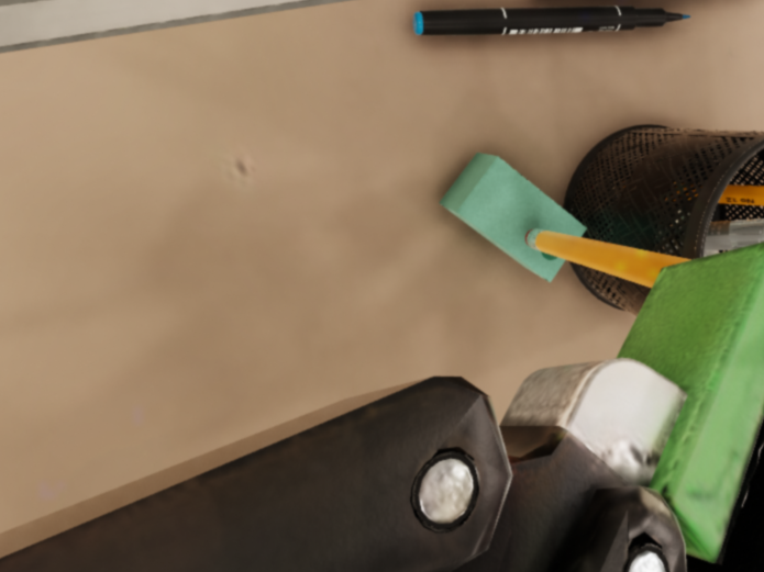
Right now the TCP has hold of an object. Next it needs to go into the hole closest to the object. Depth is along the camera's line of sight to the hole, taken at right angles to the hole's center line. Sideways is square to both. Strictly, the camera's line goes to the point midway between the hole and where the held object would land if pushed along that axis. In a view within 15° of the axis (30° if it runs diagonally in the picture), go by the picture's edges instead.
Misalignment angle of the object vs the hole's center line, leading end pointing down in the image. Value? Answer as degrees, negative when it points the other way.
3
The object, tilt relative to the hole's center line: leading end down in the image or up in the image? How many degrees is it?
3° down
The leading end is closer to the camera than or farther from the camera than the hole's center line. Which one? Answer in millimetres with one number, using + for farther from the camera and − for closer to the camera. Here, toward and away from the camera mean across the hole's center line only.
-9.4
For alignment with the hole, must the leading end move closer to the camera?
no
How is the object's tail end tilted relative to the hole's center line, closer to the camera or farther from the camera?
closer
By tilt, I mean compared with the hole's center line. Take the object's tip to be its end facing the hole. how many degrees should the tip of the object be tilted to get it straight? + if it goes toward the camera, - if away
+9°
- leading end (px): (533, 238)
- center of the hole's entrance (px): (551, 249)
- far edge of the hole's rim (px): (560, 253)
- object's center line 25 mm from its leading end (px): (551, 243)
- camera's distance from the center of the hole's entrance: 25.2 cm
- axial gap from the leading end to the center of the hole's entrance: 2.1 mm
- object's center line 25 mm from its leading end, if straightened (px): (560, 251)
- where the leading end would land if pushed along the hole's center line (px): (531, 237)
